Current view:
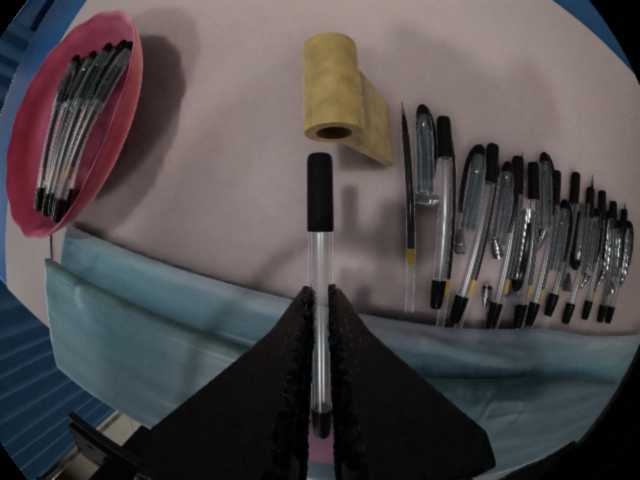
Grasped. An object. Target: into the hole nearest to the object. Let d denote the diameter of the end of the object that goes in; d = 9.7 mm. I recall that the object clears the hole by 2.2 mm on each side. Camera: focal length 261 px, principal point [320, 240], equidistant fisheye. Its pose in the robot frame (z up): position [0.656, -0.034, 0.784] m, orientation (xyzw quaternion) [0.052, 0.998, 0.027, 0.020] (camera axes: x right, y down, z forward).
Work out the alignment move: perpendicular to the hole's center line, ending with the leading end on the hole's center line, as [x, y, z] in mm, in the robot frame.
[-5.8, 0.4, -2.8]
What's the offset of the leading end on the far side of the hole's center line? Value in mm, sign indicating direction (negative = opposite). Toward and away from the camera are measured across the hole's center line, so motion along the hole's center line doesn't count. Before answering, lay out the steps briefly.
Leading end at [319, 155], hole at [334, 133]
Gap along the axis ≈ 9.5 mm
Pushed straight in, it lands at [318, 131]
Its miss has a component of 2.5 px towards the camera
Scale that way ≈ 0.89 px/mm
Offset = 2.5 / 0.89 = 2.8 mm
Answer: -2.8
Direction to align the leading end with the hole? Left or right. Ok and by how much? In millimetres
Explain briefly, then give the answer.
Leading end at [319, 155], hole at [334, 133]
Gap along the axis ≈ 9.5 mm
Pushed straight in, it lands at [318, 131]
Its miss has a component of 15.1 px left
Scale that way ≈ 2.61 px/mm
Offset = 15.1 / 2.61 = 5.8 mm
Answer: right, 5.8 mm
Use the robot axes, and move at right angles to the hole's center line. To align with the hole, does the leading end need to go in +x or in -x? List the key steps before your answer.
Move right ≈ 5.8 mm, along [-1.00, 0.08, 0.00]
Move away from the camera ≈ 2.8 mm, along [0.00, 0.00, -1.00]
x: 5.8 × -1.0 + 2.8 × 0.0 = -5.8 mm
Answer: -x
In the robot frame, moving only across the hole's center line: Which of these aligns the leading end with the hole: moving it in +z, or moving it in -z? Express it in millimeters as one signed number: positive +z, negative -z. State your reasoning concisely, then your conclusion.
Move right ≈ 5.8 mm, along [-1.00, 0.08, 0.00]
Move away from the camera ≈ 2.8 mm, along [0.00, 0.00, -1.00]
z: 5.8 × 0.0 + 2.8 × -1.0 = -2.8 mm
Answer: -2.8
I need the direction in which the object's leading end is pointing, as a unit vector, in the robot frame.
[-0.10, -1.00, 0.00]
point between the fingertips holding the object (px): [321, 298]
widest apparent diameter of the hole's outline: 36 px
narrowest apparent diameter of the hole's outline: 12 px
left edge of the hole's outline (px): [315, 133]
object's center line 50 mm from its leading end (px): [320, 289]
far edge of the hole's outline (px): [333, 139]
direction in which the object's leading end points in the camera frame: [-0.01, -1.00, -0.06]
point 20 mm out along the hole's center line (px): [336, 183]
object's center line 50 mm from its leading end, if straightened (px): [323, 289]
